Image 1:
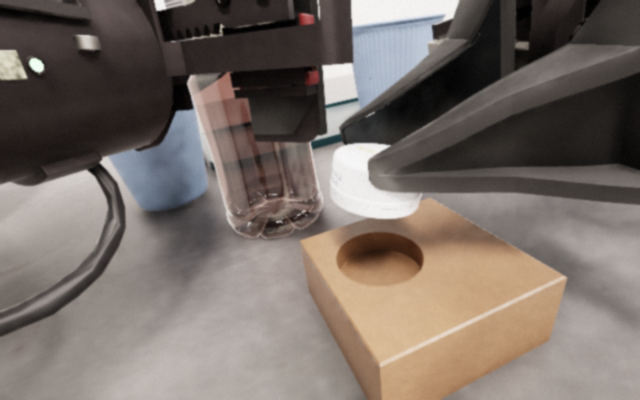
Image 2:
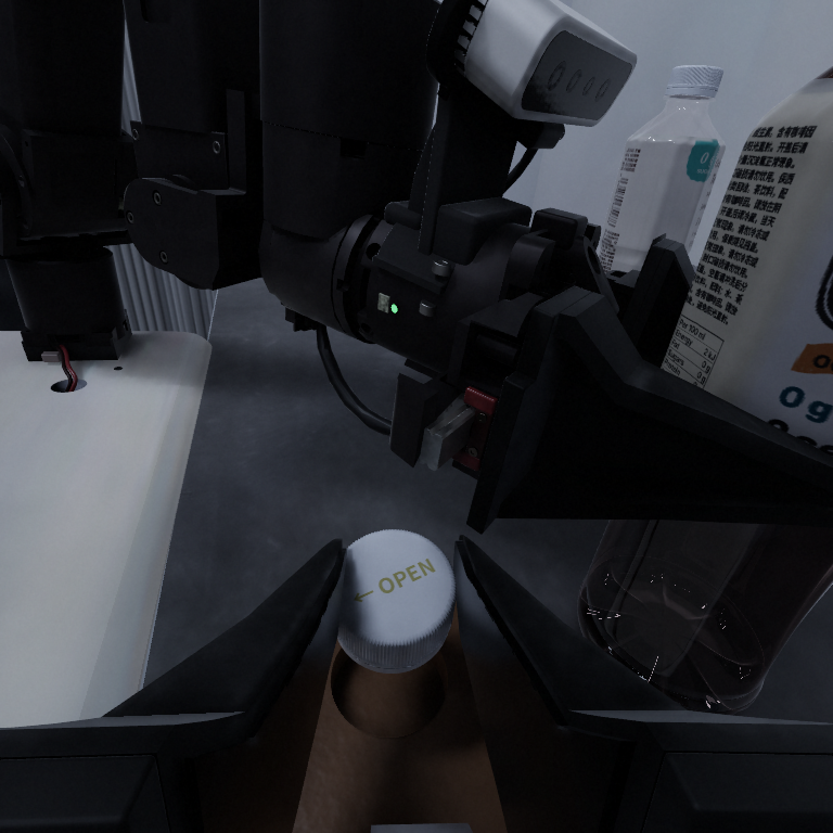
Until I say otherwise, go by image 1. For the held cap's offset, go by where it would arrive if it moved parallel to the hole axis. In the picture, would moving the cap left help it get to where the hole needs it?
No
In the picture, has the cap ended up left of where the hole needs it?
Yes
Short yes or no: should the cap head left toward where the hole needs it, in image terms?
No
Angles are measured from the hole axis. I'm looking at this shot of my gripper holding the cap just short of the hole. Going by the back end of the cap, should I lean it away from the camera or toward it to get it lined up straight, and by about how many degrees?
Toward the camera, 3°
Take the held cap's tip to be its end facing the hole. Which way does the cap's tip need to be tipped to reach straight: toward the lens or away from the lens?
Away from the lens, by 3°.
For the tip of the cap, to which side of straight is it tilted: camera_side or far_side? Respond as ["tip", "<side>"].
["tip", "camera_side"]
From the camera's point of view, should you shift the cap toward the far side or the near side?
The far side
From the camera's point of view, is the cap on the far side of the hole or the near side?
The near side
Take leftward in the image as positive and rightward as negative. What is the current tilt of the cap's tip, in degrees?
11°
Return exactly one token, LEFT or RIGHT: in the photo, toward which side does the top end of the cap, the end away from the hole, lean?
RIGHT
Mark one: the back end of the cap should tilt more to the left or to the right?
left
